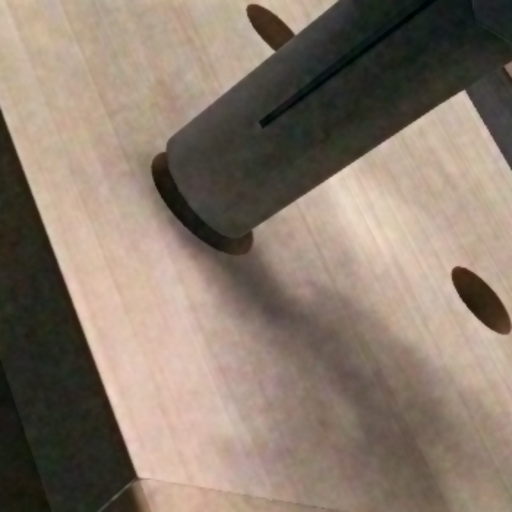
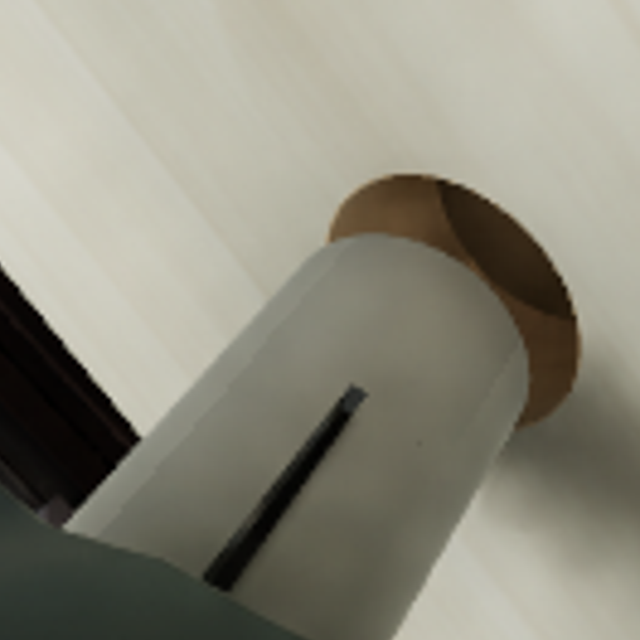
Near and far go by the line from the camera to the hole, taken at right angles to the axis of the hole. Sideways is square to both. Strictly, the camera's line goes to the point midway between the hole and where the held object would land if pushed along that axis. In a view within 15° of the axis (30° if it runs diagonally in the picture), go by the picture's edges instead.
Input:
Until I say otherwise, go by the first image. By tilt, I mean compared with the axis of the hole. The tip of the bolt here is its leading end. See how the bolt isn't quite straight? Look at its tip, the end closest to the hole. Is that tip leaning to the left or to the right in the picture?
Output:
Left
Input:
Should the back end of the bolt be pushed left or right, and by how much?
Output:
Left, 8°
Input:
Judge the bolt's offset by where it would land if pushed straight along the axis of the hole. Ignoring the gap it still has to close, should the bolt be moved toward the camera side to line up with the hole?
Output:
No
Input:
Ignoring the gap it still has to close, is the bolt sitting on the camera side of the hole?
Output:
Yes
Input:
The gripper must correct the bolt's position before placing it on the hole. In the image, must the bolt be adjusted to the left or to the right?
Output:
To the right
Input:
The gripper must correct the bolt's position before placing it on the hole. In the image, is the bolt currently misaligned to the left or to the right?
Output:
To the left
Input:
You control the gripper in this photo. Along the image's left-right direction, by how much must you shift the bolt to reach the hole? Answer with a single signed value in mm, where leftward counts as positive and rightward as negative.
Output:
-1 mm
